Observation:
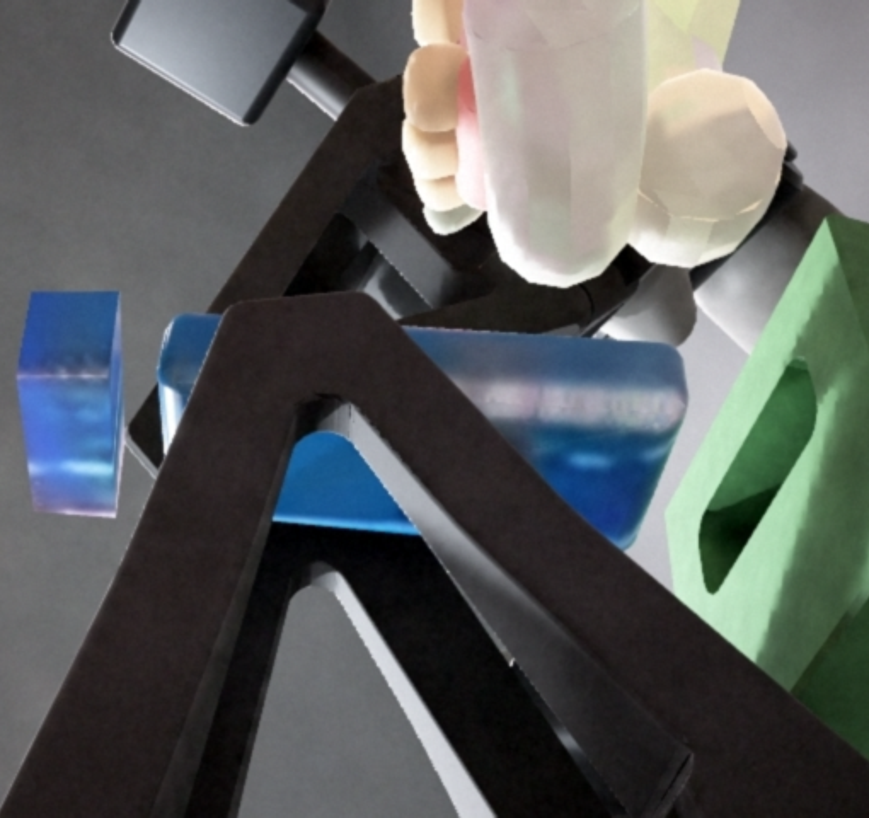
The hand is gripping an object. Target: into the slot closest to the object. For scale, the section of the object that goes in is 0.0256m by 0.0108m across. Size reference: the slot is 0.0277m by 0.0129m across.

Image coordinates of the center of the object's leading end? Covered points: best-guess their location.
(661, 451)

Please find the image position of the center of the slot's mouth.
(753, 477)

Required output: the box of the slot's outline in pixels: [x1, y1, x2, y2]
[698, 357, 816, 594]

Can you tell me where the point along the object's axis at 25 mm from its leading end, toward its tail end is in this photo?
(422, 434)

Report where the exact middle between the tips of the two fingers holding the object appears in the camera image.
(295, 383)

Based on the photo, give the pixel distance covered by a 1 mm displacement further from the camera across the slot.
3.5

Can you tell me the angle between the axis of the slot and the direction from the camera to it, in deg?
69.2

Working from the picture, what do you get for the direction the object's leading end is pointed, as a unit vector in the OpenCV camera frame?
[0.99, 0.07, 0.07]

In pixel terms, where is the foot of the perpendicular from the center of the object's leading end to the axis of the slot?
(655, 453)

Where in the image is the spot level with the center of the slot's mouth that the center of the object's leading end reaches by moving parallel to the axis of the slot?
(760, 476)

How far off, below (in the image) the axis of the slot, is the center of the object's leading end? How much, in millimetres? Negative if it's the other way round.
-0.3

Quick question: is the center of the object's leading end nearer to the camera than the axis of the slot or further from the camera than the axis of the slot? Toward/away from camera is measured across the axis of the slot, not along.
nearer

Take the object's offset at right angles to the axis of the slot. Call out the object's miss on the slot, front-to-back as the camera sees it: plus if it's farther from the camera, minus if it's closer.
-1.8 mm

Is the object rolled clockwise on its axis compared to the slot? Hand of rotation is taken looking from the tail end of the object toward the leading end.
yes

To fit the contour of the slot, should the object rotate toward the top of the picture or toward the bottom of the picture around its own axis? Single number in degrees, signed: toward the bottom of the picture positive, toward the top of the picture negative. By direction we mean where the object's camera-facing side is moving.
-8.0

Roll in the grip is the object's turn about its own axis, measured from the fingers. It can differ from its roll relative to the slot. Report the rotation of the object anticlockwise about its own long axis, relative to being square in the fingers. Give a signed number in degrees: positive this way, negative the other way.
5.7

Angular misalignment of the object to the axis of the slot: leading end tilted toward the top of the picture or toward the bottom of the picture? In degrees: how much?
9.9° up

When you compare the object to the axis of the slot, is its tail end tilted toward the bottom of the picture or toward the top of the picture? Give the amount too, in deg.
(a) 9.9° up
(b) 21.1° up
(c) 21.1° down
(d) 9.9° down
d

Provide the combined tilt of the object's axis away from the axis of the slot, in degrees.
9.9
